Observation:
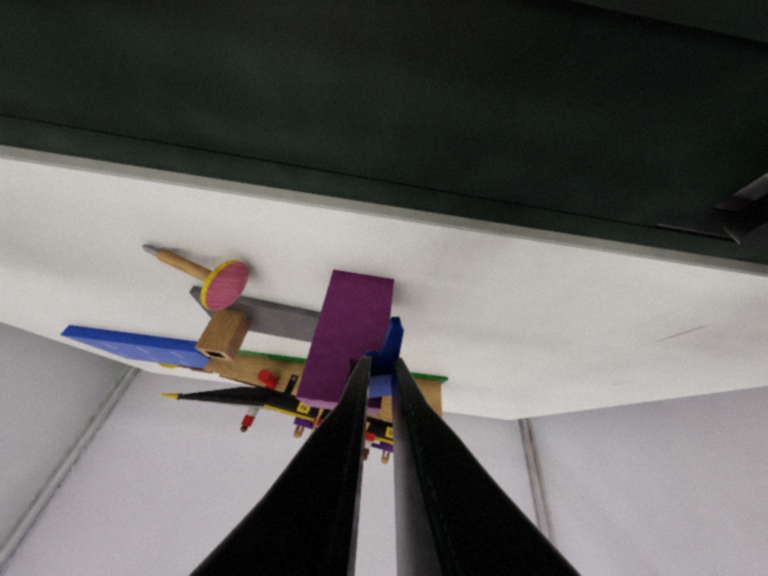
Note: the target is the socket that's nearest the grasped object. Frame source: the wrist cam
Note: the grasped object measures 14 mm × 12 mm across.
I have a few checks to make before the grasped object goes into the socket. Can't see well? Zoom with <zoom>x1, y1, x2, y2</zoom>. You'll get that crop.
<zoom>320, 330, 430, 440</zoom>
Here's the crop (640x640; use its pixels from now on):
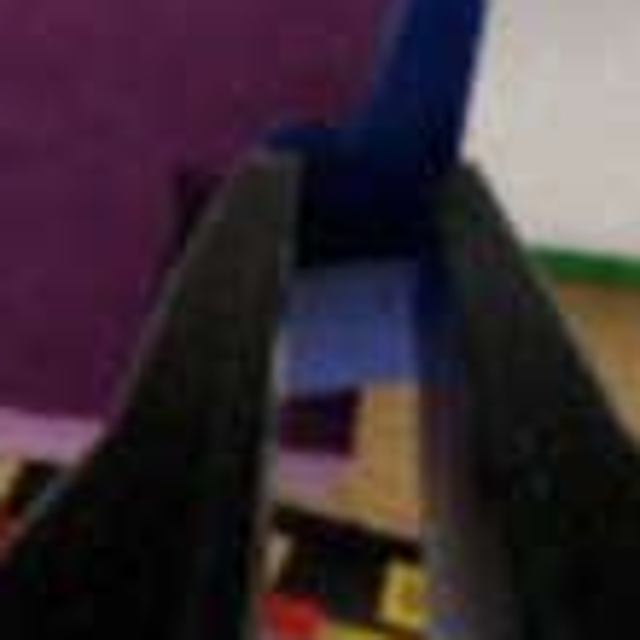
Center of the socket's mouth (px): (244, 251)
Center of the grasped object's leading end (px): (348, 320)
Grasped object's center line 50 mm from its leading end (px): (370, 24)
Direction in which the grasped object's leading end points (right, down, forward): [-0.04, 0.69, 0.73]
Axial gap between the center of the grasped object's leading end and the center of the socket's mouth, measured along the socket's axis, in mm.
Unclear when looking along the axis: probably 5 to 21 mm. A look from the side would help.
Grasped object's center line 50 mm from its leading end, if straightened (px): (434, 156)
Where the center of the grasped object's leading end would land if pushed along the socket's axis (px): (337, 341)
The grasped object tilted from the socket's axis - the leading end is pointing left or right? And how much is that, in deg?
Right, 4°
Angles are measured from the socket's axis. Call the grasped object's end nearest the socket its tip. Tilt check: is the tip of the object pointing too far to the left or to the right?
right
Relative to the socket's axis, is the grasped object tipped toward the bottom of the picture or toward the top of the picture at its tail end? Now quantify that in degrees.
Up, 10°
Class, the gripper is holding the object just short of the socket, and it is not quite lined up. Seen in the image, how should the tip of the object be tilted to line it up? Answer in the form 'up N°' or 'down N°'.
up 10°
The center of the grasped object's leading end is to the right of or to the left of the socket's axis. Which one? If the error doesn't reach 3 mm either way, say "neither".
Right
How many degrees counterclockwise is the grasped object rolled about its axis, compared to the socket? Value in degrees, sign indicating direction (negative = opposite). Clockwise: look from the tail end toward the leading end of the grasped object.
13
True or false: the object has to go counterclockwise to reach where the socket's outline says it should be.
False.
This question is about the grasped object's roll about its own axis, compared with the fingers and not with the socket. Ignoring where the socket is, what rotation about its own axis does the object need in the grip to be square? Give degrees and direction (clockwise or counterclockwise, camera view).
9° clockwise
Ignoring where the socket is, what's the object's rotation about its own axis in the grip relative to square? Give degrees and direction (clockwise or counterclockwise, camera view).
9° counterclockwise
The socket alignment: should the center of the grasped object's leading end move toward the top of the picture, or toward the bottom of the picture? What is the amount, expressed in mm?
Up, 8.3 mm
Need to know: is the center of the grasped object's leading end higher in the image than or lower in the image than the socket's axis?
Lower
